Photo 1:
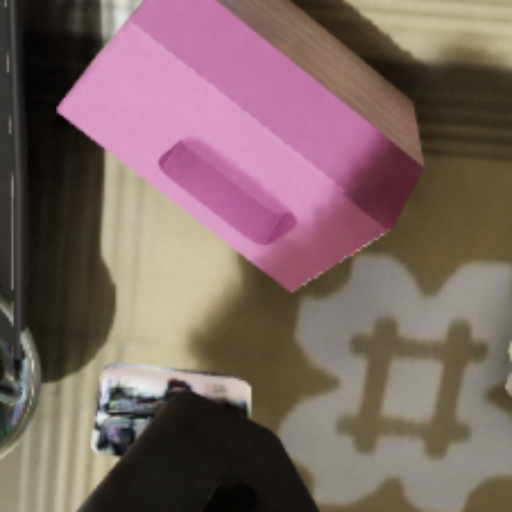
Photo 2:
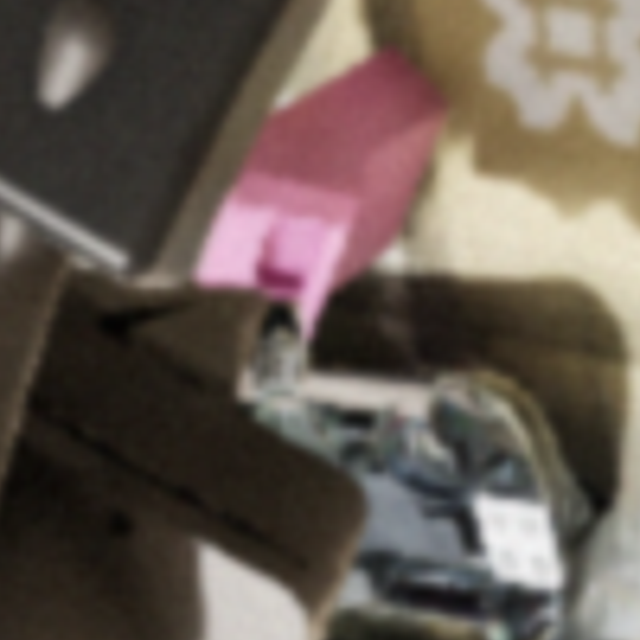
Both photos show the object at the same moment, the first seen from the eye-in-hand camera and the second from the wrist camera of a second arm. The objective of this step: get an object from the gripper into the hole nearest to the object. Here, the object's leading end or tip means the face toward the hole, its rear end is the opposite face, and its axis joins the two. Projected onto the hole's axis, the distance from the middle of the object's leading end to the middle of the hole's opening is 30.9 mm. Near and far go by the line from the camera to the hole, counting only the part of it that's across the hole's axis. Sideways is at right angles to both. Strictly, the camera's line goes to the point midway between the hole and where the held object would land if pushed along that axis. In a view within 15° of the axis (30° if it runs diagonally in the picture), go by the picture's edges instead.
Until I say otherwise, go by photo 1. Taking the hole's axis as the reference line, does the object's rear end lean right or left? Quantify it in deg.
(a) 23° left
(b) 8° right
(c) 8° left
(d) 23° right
d
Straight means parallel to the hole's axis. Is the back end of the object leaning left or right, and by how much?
Right, 23°
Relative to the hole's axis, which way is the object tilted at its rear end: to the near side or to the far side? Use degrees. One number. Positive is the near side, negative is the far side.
15
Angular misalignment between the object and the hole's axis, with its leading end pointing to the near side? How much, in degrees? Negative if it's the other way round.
-15
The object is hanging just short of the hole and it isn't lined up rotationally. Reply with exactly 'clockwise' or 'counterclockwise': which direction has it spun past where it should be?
counterclockwise
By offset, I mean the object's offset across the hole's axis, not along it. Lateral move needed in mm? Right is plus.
-8 mm
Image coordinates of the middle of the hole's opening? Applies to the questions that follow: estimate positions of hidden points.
(227, 191)
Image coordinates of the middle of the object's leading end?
(172, 391)
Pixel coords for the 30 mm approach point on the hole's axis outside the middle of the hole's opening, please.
(122, 358)
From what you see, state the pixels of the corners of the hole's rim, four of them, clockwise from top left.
(152, 164), (190, 129), (306, 219), (262, 250)
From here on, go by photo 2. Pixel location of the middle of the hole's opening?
(289, 254)
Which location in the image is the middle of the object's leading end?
(280, 337)
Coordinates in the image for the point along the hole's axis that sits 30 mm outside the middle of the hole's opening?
(284, 363)
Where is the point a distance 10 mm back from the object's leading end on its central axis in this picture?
(268, 356)
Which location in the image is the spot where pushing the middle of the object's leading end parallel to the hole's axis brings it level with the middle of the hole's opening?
(286, 225)
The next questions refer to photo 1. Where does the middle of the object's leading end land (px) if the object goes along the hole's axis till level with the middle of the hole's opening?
(277, 215)
